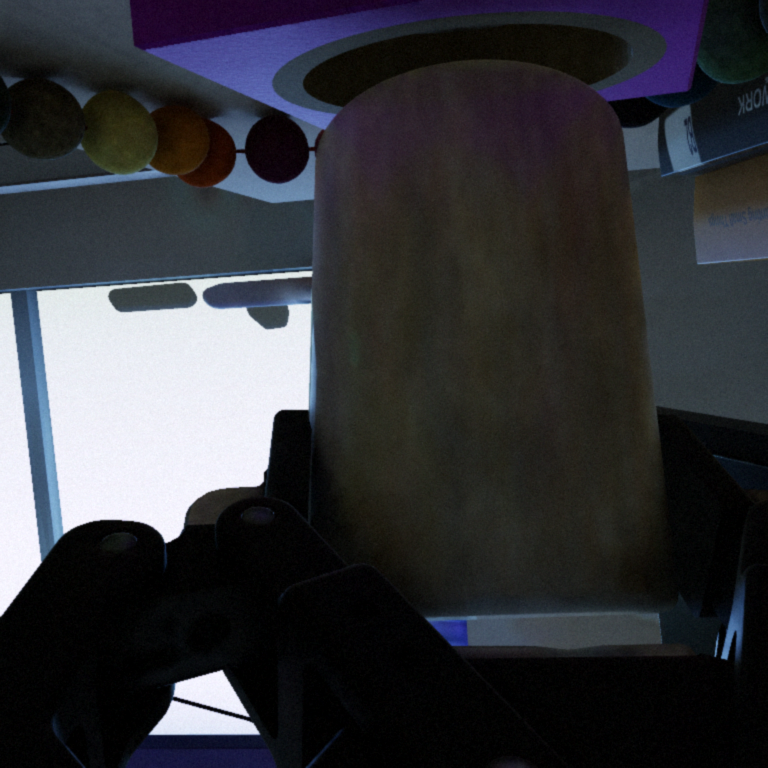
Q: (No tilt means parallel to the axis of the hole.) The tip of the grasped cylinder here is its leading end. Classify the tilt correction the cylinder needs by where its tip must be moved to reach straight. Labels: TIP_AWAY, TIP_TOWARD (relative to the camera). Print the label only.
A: TIP_TOWARD
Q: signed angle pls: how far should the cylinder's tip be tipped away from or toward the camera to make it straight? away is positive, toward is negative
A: -24°
